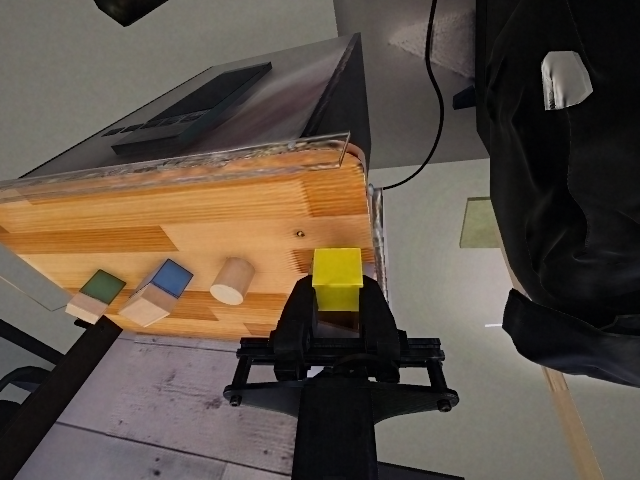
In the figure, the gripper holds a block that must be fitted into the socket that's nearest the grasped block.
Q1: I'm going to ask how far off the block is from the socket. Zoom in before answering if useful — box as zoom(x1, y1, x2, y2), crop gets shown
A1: zoom(290, 250, 390, 350)
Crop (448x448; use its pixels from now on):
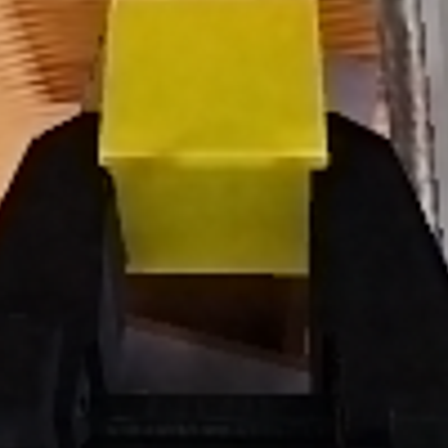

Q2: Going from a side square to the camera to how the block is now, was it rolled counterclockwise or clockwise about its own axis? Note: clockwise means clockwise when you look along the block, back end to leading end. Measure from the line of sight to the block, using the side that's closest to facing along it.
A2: Clockwise

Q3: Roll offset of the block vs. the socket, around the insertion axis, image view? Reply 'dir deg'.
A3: ccw 8

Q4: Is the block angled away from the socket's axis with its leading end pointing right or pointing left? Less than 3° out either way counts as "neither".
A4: Right

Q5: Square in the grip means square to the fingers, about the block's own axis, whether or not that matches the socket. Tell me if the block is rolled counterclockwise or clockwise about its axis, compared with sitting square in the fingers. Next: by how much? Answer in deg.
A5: 0°

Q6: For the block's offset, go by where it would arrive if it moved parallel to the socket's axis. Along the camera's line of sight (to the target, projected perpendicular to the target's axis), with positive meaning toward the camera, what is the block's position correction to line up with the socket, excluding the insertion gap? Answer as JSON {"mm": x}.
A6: {"mm": 4}

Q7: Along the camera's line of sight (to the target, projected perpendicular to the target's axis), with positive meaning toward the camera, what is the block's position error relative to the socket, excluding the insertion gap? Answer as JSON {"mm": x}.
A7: {"mm": -4}
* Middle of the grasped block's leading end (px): (217, 190)
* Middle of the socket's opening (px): (208, 230)
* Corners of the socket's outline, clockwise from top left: (123, 117), (323, 167), (304, 358), (78, 302)
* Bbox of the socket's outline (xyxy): [78, 117, 323, 358]
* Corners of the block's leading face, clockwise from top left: (125, 112), (310, 110), (321, 279), (114, 278)
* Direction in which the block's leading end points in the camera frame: [0.08, 0.71, 0.70]
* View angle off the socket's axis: 33°
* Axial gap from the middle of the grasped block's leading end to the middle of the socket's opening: 5 mm
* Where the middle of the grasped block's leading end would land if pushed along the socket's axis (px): (210, 207)
